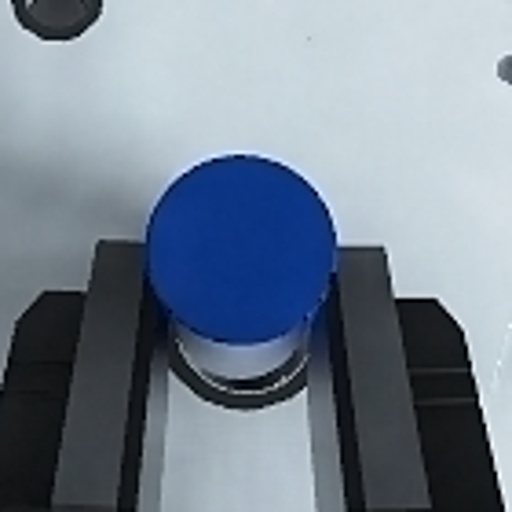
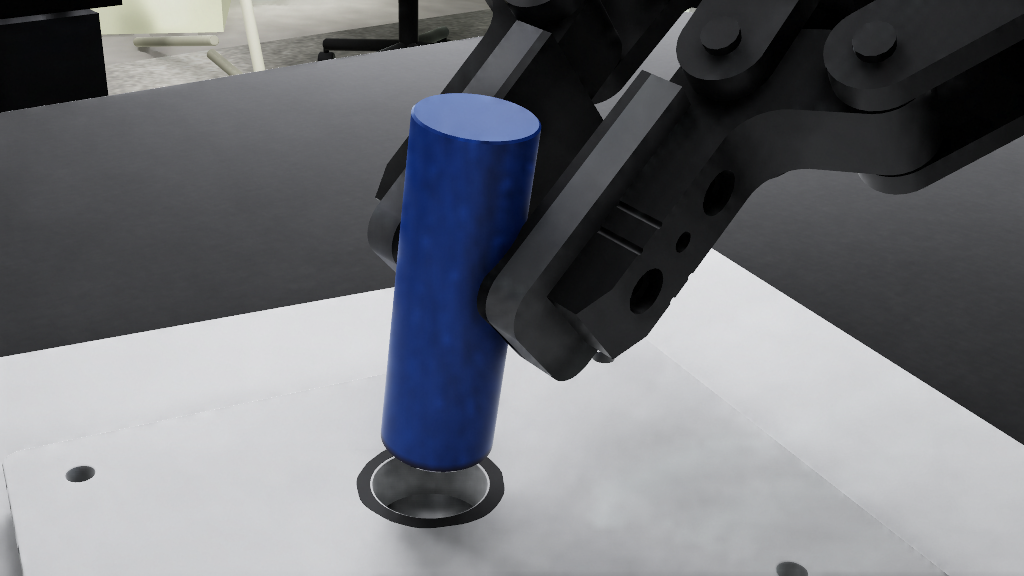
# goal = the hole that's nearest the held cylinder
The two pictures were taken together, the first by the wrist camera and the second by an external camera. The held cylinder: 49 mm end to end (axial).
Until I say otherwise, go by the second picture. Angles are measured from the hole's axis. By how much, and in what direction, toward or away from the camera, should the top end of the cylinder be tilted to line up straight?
4° away from the camera
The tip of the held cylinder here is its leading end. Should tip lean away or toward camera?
toward
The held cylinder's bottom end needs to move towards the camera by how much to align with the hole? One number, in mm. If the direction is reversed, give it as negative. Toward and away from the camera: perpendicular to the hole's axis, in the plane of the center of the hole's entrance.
-1.7
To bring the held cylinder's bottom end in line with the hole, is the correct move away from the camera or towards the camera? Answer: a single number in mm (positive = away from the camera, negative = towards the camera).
1.7
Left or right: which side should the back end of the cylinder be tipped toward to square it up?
Left
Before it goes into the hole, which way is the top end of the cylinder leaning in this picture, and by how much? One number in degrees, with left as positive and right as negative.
-5°
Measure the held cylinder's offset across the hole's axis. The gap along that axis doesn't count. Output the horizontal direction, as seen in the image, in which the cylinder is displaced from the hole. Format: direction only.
right
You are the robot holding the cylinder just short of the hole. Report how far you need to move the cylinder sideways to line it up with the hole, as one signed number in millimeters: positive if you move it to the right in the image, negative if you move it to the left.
-0.9 mm
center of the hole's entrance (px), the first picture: [245, 325]
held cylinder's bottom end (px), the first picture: [239, 312]
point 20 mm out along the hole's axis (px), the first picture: [268, 303]
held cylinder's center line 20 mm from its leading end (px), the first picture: [239, 291]
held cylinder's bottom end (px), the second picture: [436, 439]
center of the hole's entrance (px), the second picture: [430, 482]
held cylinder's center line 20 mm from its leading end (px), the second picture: [451, 319]
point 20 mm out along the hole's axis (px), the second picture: [430, 362]
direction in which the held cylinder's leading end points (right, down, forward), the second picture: [-0.13, 0.87, 0.48]
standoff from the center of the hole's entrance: 8.5 mm
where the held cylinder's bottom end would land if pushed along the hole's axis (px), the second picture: [436, 488]
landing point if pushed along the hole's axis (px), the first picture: [231, 321]
